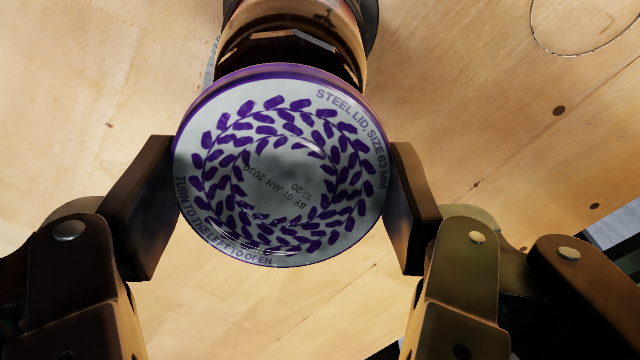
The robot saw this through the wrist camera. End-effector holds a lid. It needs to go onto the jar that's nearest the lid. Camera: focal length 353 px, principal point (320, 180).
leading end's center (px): (284, 171)
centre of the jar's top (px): (285, 112)
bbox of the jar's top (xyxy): [209, 35, 360, 172]
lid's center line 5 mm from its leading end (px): (284, 179)
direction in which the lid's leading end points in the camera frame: [-0.07, -0.50, 0.86]
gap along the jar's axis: 37 mm
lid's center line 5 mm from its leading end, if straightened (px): (283, 181)
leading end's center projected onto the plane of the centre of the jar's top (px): (292, 115)

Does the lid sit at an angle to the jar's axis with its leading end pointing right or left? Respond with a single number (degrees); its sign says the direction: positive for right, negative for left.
-2

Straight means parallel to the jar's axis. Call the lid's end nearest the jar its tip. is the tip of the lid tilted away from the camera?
yes

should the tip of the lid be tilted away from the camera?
no
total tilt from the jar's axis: 10°
